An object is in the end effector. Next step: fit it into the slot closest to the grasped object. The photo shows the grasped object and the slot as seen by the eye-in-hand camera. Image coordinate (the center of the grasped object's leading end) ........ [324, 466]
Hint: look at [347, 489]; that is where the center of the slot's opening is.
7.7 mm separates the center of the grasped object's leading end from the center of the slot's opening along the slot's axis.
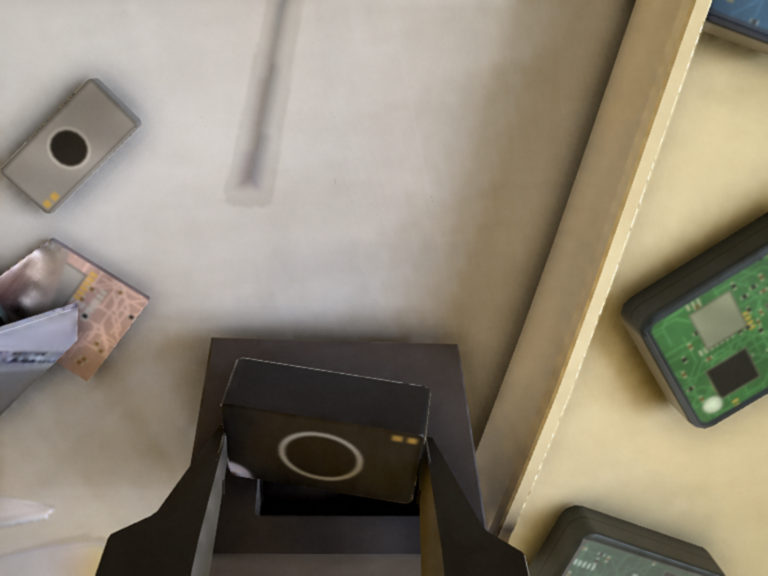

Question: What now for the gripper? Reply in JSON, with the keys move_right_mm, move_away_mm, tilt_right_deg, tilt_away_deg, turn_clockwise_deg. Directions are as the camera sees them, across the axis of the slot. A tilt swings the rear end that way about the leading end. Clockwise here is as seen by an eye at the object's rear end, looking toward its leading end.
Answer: {"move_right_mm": 4.9, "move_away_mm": -0.3, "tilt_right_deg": 0, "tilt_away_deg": 1, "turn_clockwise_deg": -10}

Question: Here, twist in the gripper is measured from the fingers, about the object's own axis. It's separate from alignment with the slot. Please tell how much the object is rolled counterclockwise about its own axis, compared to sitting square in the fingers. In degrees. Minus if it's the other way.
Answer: -8

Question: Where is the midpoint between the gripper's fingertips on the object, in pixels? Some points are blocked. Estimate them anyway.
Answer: [324, 431]

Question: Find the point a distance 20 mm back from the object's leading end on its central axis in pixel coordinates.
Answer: [327, 407]

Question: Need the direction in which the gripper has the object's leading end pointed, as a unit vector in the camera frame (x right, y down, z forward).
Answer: [-0.08, 0.70, 0.71]

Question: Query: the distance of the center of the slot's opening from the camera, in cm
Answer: 15.9 cm

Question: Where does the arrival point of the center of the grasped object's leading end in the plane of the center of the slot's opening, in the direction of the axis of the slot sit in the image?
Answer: [323, 486]
